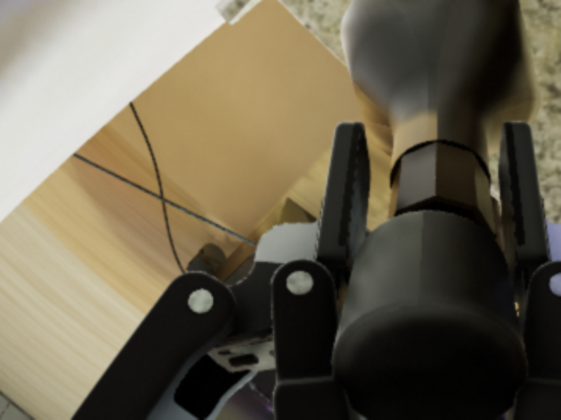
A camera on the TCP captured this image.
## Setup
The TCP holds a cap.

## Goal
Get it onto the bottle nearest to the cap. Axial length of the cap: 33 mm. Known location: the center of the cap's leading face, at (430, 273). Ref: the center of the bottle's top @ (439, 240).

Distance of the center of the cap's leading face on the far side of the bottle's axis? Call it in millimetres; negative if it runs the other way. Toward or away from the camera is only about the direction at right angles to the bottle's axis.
-4.0
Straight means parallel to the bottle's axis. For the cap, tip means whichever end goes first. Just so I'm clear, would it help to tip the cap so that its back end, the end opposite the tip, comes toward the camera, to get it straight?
No
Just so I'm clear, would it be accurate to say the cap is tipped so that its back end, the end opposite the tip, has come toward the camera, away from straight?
Yes
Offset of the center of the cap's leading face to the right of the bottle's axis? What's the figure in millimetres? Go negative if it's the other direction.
-1.8
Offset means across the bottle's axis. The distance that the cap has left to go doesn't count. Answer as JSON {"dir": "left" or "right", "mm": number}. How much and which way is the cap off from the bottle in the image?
{"dir": "left", "mm": 1.8}
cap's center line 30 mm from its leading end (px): (429, 369)
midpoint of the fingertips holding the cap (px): (433, 145)
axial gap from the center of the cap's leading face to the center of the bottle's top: 16.4 mm
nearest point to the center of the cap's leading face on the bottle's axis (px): (439, 287)
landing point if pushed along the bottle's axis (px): (431, 226)
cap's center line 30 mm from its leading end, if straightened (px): (429, 385)
